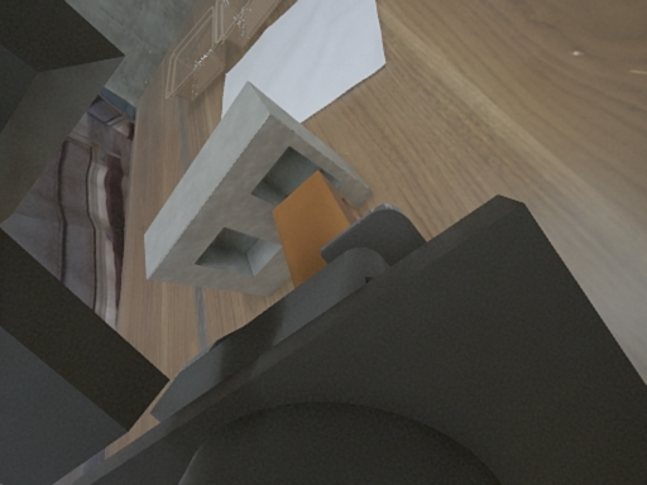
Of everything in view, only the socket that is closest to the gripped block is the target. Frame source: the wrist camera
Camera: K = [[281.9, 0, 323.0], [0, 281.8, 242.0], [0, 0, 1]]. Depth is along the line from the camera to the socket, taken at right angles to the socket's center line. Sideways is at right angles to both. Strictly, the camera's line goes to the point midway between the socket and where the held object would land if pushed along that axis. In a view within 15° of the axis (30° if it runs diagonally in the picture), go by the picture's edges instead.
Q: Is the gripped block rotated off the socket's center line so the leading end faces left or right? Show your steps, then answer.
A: Leading end at (320, 212)
20 mm back along its center line: (329, 231)
If it were straight, that would be at (332, 233)
The difference has a component of 2.1 px left
At about 1.61 px/mm, that's 2.1 / 1.61 = 1.3 mm
Its tail end leans asin(1.3 / 20) = 4° that way, so its leading end points right
Final answer: right
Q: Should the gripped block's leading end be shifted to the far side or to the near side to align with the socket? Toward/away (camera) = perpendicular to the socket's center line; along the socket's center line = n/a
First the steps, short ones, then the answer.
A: Leading end at (320, 212), socket at (299, 188)
Gap along the axis ≈ 20.4 mm
Pushed straight in, it lands at (308, 194)
Its miss has a component of 10.2 px to the far side
Scale that way ≈ 1.06 px/mm
Offset = 10.2 / 1.06 = 9.6 mm
Final answer: near side
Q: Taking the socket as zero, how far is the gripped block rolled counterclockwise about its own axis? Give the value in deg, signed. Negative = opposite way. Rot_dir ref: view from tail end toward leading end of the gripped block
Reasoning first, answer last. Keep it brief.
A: Across its leading end, its midline runs from (299, 230) to (342, 193)
Matched to the socket, that would run from (301, 232) to (340, 191)
So it's rolled about 7° clockwise
Final answer: -7
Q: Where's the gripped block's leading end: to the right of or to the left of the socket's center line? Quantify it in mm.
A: 3.4 mm right
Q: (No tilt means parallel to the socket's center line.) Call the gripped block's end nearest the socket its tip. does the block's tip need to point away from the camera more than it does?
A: no
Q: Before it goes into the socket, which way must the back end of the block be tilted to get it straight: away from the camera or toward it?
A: The back end must be tilted 8° away from the camera.
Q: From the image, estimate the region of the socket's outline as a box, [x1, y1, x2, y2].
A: [250, 145, 342, 220]
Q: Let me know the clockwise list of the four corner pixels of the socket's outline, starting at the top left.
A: (289, 145), (342, 182), (306, 220), (250, 194)
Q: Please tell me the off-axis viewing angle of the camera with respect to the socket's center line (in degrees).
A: 43
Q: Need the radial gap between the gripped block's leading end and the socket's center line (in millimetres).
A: 10.2
